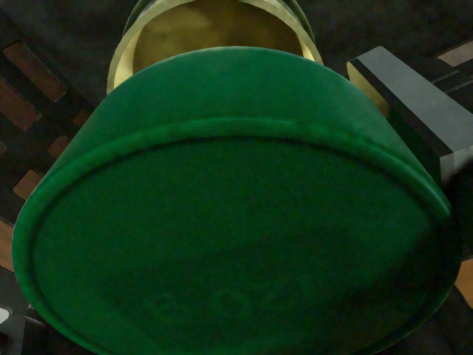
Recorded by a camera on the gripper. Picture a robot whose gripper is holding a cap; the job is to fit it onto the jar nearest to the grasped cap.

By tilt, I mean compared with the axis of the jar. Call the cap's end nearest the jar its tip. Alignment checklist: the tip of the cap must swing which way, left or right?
left
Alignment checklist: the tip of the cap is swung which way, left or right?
right
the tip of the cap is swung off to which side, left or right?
right
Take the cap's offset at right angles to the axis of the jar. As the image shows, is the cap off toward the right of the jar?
Yes
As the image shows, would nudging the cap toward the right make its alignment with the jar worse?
Yes
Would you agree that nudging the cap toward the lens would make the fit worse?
No
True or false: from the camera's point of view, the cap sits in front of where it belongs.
False
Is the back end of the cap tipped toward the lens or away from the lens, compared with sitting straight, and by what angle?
Toward the lens, 2°
